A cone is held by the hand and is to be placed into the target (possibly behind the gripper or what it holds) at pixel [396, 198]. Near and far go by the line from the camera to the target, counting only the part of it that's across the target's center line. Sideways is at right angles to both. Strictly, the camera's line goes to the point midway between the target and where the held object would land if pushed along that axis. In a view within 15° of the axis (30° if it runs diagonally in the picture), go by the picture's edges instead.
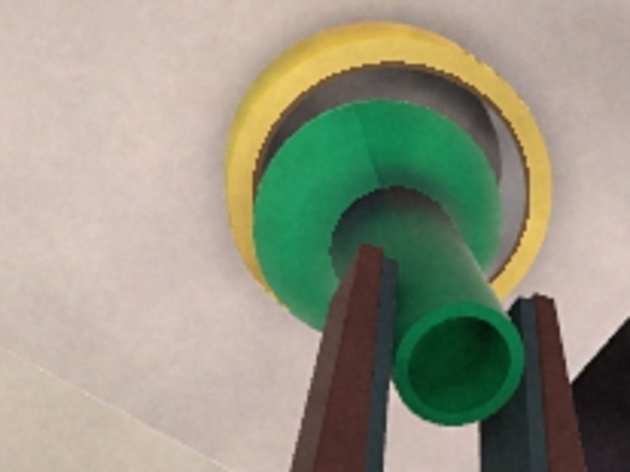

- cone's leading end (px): [379, 223]
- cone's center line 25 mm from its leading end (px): [394, 251]
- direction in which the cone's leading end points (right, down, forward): [-0.18, -0.25, 0.95]
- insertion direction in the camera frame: [-0.17, -0.31, 0.94]

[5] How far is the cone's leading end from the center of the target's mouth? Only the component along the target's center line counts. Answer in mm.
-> Can't tell exactly at this size: roughly 0 to 15 mm. A closer look would settle it.
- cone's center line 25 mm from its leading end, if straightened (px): [392, 257]
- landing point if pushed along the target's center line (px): [374, 212]

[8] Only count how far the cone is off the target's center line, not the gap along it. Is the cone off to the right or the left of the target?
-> It's off to the left.

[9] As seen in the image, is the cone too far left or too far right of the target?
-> Too far left

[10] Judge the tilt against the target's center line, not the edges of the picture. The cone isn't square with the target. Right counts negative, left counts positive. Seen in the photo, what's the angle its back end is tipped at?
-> -2°

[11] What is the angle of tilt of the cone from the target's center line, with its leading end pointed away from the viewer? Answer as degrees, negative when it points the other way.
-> 3

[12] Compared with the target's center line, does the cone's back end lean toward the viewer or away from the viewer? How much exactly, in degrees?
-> 3° toward
